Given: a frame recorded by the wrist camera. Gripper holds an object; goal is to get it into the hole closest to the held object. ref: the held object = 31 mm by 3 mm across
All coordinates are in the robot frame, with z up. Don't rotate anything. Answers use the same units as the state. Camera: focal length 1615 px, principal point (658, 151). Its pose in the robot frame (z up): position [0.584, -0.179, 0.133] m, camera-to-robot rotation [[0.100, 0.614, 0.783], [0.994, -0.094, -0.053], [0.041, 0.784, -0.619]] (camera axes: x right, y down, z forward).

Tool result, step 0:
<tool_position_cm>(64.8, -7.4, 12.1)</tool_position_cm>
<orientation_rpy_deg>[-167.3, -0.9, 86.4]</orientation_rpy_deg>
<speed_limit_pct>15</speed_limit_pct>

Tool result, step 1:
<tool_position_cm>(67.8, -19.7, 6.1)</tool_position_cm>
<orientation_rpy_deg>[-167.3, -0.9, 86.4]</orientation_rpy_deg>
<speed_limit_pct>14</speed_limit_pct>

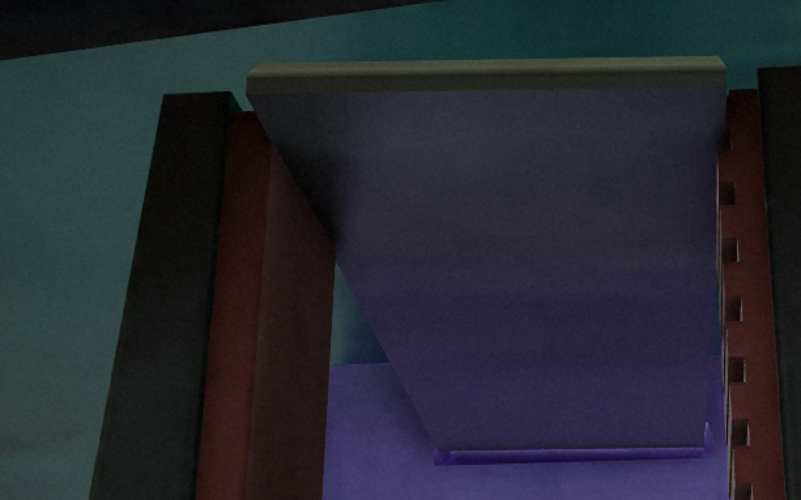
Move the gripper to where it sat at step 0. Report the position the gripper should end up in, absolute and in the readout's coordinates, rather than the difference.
(64.8, -7.4, 12.1)
